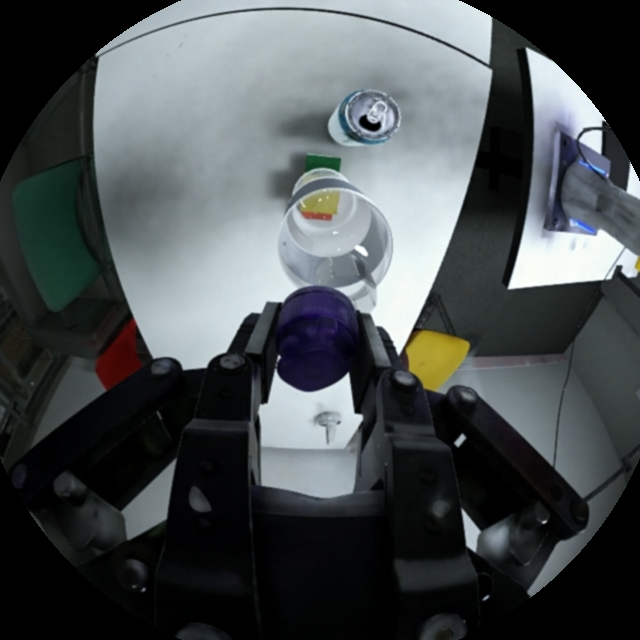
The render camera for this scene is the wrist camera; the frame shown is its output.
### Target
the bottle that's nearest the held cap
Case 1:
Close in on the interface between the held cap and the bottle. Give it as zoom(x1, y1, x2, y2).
zoom(210, 210, 430, 430)
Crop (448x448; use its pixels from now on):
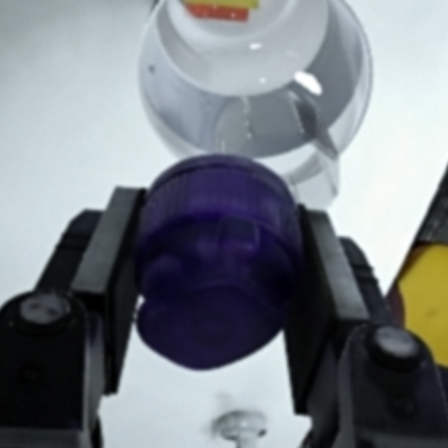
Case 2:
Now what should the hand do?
Tilt the held cap's back end 4° right, pivoting on its leading end. Shift the held cap 13.3 mm right and 2.8 mm to the near side. Then slide it straight on.
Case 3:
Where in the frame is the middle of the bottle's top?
[280, 185]
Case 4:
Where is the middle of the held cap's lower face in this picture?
[219, 220]
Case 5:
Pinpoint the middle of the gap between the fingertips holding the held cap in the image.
[216, 238]
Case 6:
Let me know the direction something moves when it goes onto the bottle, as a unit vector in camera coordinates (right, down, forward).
[-0.04, -0.65, 0.76]
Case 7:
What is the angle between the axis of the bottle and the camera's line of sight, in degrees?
37°
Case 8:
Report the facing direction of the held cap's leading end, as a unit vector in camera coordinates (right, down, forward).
[0.03, -0.64, 0.77]
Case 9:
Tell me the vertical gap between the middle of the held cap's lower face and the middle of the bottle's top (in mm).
5.4 mm
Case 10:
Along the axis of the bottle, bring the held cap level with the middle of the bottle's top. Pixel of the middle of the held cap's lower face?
[218, 204]
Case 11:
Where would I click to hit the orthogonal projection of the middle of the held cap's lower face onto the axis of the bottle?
[283, 201]
